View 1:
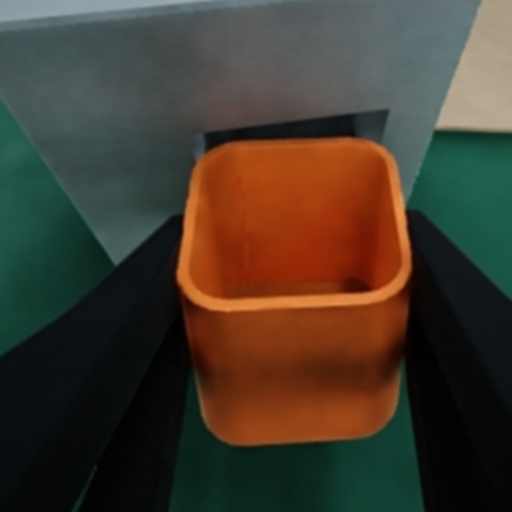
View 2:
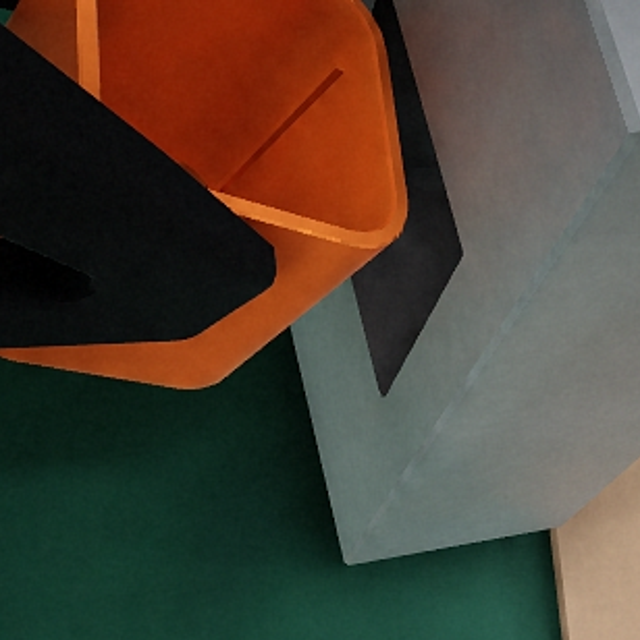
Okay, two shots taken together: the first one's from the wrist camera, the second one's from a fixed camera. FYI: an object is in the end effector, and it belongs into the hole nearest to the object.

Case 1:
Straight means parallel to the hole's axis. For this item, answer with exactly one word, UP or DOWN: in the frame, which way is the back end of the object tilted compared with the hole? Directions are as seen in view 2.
UP
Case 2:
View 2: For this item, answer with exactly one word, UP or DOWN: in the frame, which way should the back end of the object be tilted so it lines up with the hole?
DOWN
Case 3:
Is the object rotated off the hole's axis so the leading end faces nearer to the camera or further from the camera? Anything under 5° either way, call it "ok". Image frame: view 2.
further
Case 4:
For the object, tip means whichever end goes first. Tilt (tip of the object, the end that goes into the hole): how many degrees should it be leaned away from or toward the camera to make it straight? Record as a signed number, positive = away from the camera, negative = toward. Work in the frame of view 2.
-17°
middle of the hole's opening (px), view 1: (291, 166)
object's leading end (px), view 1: (297, 212)
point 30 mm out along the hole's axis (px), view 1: (316, 338)
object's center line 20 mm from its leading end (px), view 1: (298, 309)
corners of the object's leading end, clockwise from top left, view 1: (214, 139), (373, 134), (367, 274), (229, 280)
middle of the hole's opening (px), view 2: (383, 205)
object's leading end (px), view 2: (305, 209)
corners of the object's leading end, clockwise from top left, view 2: (385, 18), (416, 237), (232, 382), (217, 188)
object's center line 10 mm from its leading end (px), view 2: (221, 184)
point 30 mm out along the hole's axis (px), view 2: (98, 223)
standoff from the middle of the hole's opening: 9 mm
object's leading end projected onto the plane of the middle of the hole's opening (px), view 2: (382, 205)
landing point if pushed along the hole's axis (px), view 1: (290, 167)
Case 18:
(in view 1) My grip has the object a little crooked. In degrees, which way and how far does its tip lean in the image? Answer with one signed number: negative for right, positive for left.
-6°
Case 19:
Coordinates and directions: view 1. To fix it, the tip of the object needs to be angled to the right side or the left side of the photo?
It needs to be angled to the left side.
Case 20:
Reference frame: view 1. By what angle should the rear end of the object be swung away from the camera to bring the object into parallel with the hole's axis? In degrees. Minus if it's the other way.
24
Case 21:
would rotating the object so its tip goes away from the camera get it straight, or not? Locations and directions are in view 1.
no
